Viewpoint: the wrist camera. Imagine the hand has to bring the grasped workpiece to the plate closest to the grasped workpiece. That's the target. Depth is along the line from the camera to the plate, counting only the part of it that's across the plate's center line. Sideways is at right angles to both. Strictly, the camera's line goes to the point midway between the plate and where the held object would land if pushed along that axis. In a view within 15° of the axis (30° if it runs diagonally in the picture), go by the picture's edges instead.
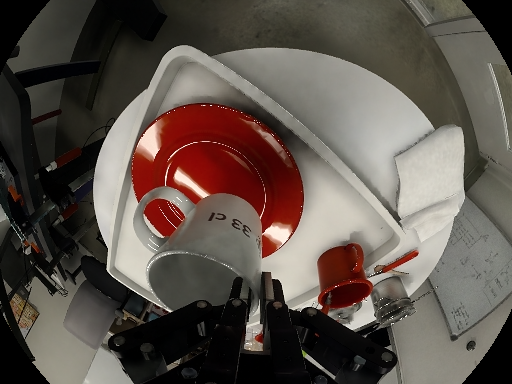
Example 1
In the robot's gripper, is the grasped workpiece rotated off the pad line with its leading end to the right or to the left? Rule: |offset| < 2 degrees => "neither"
neither
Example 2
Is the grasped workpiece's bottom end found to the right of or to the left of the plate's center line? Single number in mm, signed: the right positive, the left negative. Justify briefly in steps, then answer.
Leading end at [224, 228], plate at [201, 199]
Gap along the axis ≈ 55.8 mm
Pushed straight in, it lands at [235, 200]
Its miss has a component of 30.9 px to the right
Scale that way ≈ 0.75 px/mm
Offset = 30.9 / 0.75 = 41.2 mm
Answer: 41.2
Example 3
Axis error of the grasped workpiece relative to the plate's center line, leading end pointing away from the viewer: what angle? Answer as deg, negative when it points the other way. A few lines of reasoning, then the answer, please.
If it were straight, the grasped workpiece would be seen about 44° from end-on
It's seen about 33° from end-on
Its tail end leans 44 - 33 = 11° toward the viewer, so its leading end points away from the viewer
Answer: 11
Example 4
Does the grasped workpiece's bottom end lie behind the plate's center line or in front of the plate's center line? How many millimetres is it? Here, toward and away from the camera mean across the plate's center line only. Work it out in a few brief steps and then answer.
Leading end at [224, 228], plate at [201, 199]
Gap along the axis ≈ 55.8 mm
Pushed straight in, it lands at [235, 200]
Its miss has a component of 14.7 px toward the viewer
Scale that way ≈ 0.6 px/mm
Offset = 14.7 / 0.6 = 24.5 mm
Answer: in front, 24.5 mm
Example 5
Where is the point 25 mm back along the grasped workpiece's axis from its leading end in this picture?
[219, 241]
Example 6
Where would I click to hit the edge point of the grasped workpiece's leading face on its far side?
[210, 253]
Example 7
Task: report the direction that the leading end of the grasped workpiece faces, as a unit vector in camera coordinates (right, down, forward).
[0.05, -0.34, 0.94]
